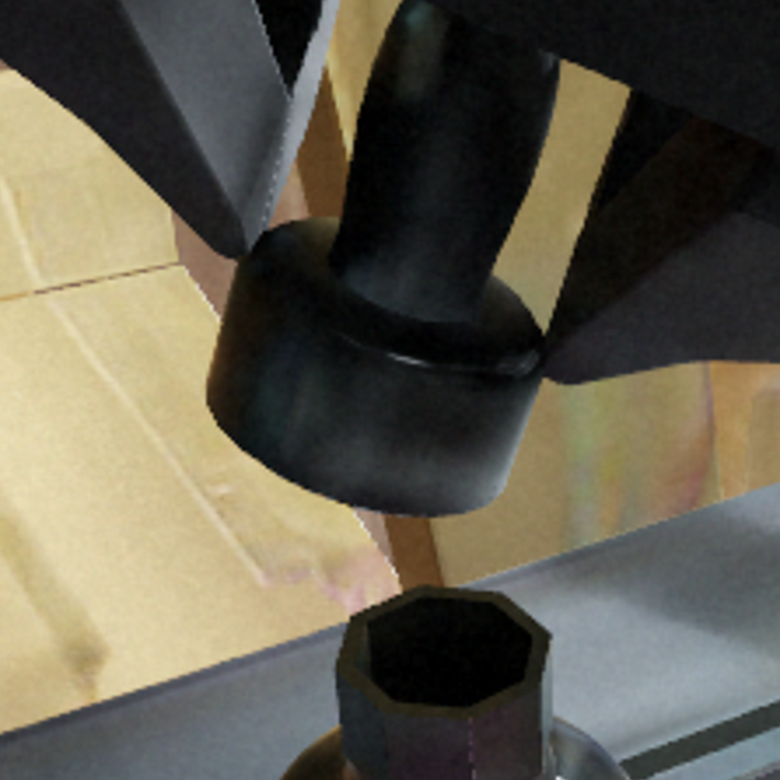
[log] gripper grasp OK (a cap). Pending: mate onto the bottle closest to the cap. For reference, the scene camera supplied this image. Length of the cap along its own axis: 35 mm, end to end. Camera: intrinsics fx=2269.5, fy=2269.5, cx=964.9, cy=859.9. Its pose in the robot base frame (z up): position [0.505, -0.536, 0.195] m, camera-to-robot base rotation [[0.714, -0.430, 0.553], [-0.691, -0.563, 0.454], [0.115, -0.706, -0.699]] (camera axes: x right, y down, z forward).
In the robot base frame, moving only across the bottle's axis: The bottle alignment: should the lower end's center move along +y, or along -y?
-y
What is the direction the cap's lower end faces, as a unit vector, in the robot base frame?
[-0.32, 0.09, -0.94]
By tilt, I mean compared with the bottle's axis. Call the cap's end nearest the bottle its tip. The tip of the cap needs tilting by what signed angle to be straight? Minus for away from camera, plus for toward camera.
-5°
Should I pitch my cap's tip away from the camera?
Yes.
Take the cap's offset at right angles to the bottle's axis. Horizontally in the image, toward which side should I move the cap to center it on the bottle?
The right.
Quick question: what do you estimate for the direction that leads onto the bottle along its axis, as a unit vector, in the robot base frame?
[0.00, 0.00, -1.00]
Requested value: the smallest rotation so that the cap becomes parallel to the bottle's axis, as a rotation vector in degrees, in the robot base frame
[-5, -19, 0]
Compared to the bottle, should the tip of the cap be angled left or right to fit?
Right.
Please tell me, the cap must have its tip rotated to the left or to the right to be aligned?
To the right.
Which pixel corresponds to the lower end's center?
(356,441)
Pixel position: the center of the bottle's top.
(444,650)
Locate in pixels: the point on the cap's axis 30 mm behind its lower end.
(474,55)
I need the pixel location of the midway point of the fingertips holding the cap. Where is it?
(423,243)
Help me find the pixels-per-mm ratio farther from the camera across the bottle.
8.1
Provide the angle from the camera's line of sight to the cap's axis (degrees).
62°
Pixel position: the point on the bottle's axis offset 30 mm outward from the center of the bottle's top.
(425,320)
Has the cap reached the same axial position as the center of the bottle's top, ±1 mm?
No
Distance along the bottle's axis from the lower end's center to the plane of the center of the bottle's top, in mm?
20 mm
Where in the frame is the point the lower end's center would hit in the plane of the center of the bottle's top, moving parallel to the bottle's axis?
(374,652)
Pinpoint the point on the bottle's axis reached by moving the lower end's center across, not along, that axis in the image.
(432,441)
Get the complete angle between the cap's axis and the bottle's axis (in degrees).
19°
